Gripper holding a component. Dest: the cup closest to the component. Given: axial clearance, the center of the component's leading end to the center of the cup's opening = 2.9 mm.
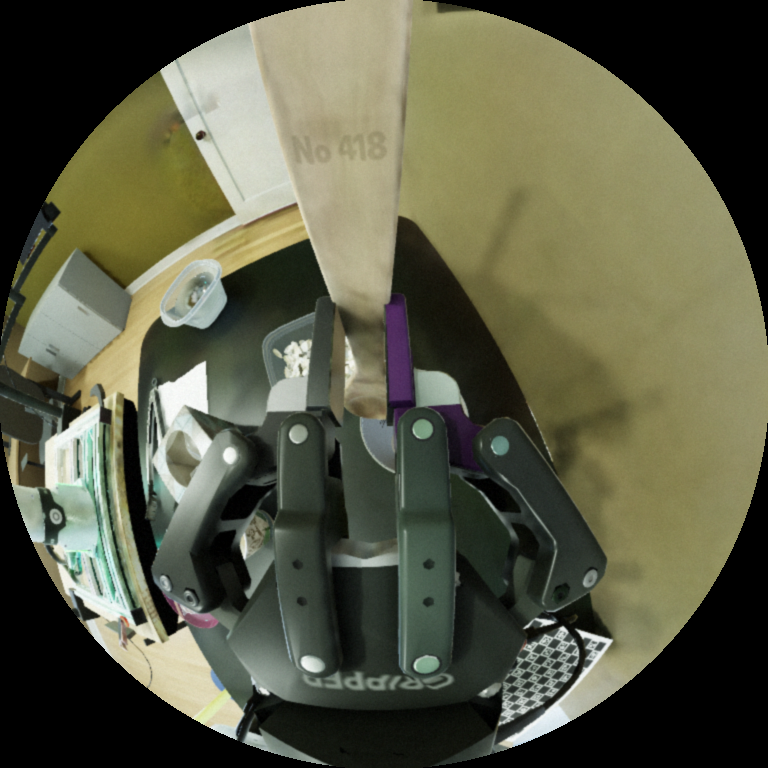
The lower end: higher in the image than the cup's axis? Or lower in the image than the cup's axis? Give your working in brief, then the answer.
Lower end at (375,416), cup at (415,421)
Gap along the axis ≈ 2.9 mm
Pushed straight in, it lands at (375,416)
Its miss has a component of 5.1 px up in the image
Scale that way ≈ 1.1 px/mm
Offset = 5.1 / 1.1 = 4.6 mm
Answer: higher

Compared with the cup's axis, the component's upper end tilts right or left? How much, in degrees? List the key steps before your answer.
Lower end at (375,416)
50 mm back along its center line: (373,402)
If it were straight, that would be at (367,401)
The difference has a component of 5.1 px right
At about 1.42 px/mm, that's 5.1 / 1.42 = 3.6 mm
Its upper end leans asin(3.6 / 50) = 4° that way, so its lower end points left
Answer: right, 4°

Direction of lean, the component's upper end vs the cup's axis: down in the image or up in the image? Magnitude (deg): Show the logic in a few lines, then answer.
Lower end at (375,416)
50 mm back along its center line: (373,402)
If it were straight, that would be at (367,401)
The difference has a component of 0.9 px down in the image
At about 1.38 px/mm, that's 0.9 / 1.38 = 0.7 mm
Its upper end leans asin(0.7 / 50) = 1° that way, so its lower end points up in the image
Answer: down, 1°

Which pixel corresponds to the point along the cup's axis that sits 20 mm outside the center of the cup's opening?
(416,416)

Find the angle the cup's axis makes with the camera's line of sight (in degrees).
11°

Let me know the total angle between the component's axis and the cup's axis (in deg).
4°
